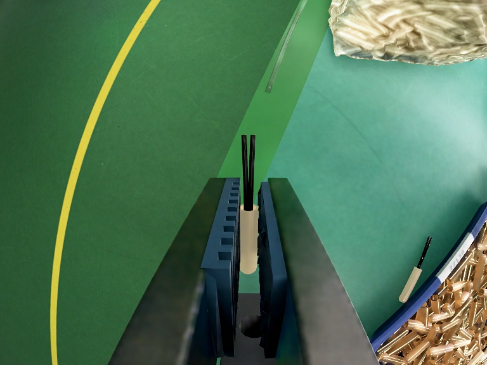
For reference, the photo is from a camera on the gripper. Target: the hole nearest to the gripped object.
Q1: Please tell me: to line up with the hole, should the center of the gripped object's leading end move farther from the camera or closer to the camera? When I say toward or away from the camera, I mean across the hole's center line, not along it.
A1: closer
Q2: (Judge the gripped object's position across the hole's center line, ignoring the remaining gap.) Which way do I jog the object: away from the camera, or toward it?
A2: toward
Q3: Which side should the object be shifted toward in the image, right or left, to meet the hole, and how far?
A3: Right, 2.8 mm
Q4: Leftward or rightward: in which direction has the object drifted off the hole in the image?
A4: Leftward
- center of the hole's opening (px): [254, 326]
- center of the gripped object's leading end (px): [248, 270]
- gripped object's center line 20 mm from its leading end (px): [248, 216]
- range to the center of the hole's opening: 9.8 cm
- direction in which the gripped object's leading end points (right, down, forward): [0.00, 0.95, 0.31]
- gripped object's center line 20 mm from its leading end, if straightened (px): [248, 216]
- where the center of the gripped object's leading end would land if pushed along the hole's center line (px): [247, 320]
